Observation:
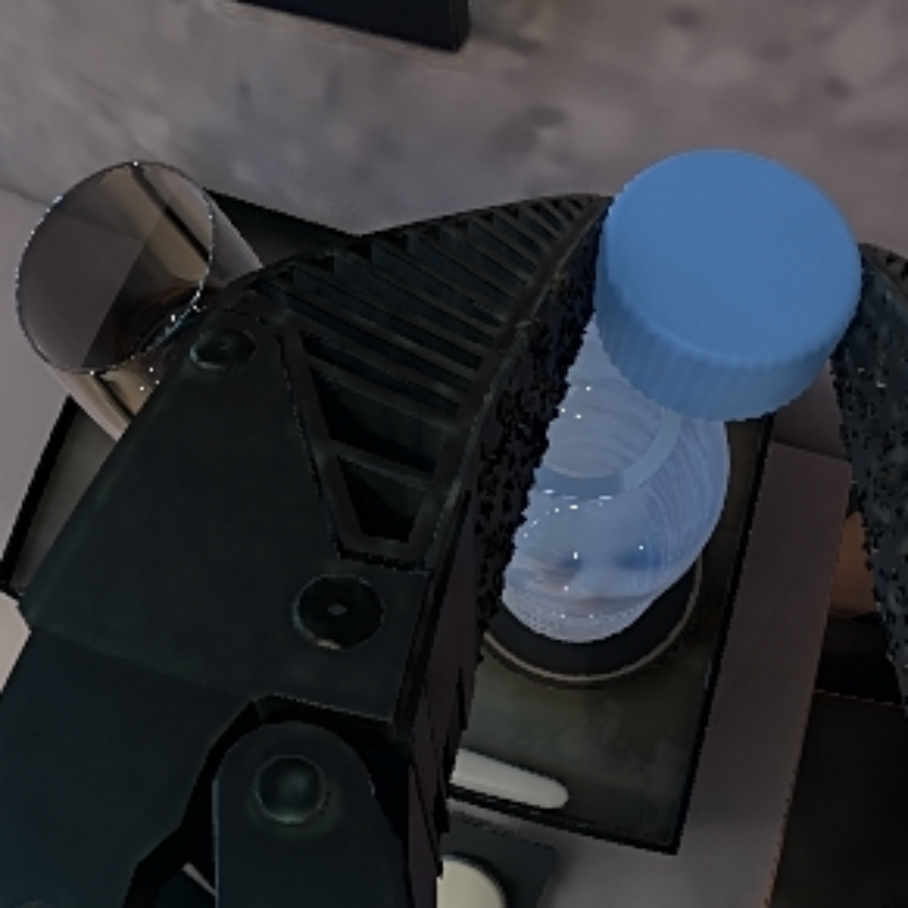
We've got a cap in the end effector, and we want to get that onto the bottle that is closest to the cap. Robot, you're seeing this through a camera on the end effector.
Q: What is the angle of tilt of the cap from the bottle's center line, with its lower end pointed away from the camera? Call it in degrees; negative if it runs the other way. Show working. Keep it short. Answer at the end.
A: If it were straight, the cap would be seen about 28° from end-on
It's seen about 33° from end-on
Its upper end leans 33 - 28 = 5° away from the camera, so its lower end points towards the camera
=> -5
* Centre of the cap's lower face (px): (714, 310)
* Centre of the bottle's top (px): (588, 382)
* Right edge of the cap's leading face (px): (831, 337)
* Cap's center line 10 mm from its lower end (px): (730, 265)
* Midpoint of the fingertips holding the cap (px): (718, 256)
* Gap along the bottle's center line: 30.1 mm
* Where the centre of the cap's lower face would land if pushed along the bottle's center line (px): (682, 396)
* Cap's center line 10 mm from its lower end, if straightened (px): (729, 271)
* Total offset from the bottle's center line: 14.8 mm
